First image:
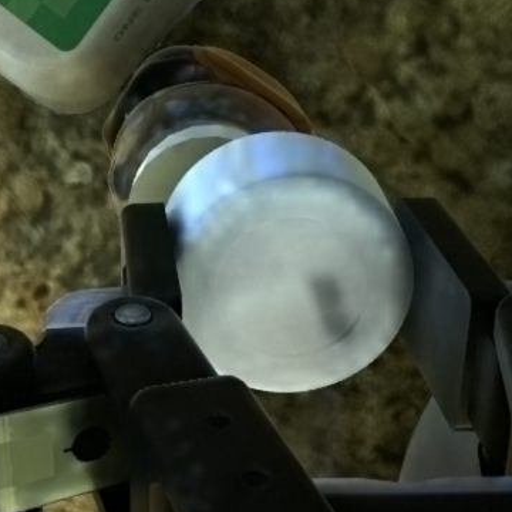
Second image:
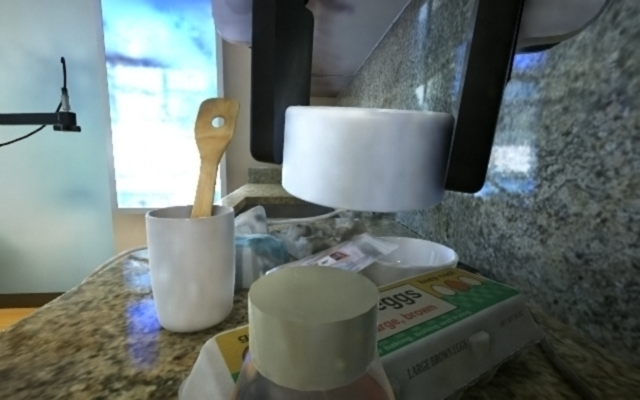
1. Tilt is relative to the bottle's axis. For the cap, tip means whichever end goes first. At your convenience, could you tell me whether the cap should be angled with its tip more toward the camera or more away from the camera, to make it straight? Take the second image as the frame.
Toward
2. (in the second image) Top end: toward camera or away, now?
toward
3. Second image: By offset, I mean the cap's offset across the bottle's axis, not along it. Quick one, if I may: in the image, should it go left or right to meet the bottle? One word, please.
left
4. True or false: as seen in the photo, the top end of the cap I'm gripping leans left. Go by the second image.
False
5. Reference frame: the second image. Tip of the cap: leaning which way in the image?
Left
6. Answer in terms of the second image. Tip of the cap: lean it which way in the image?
Right
